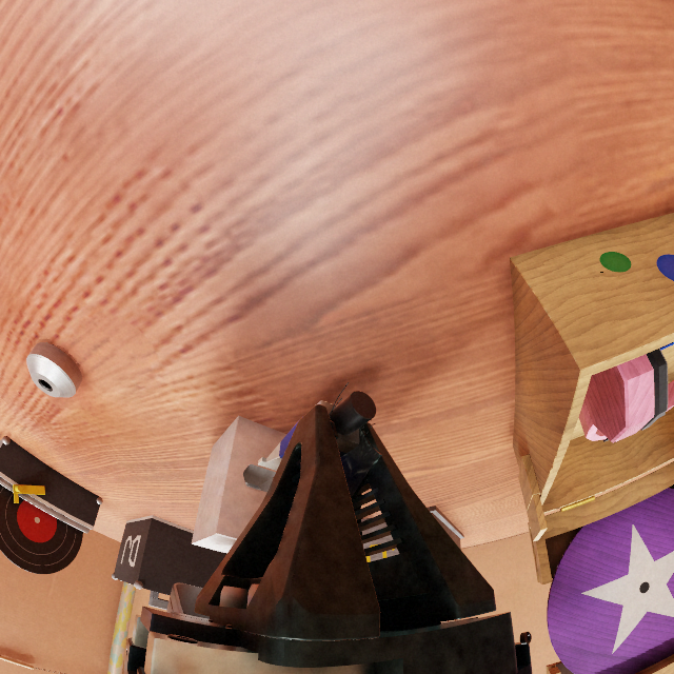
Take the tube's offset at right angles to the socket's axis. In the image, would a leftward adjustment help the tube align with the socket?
No

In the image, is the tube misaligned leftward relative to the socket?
Yes

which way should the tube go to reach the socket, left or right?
right

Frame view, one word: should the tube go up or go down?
up
